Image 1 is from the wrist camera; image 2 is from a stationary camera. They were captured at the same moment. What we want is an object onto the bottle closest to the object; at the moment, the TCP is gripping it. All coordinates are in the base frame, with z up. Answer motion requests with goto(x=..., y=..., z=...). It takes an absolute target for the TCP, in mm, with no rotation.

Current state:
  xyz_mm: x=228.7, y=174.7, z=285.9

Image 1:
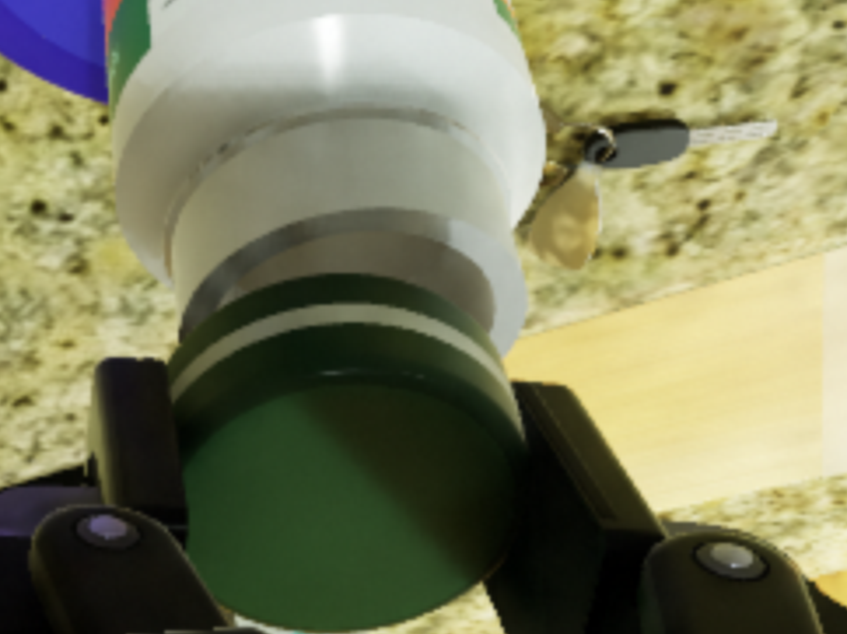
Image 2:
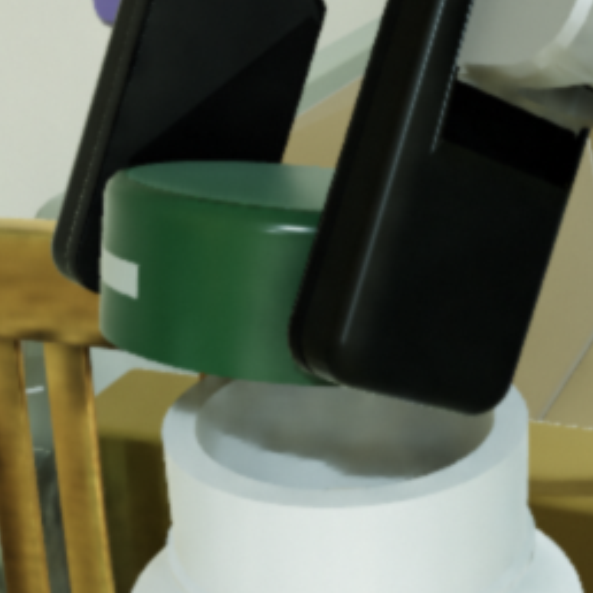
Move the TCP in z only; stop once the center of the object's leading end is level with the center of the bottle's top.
goto(x=228.7, y=174.7, z=276.6)
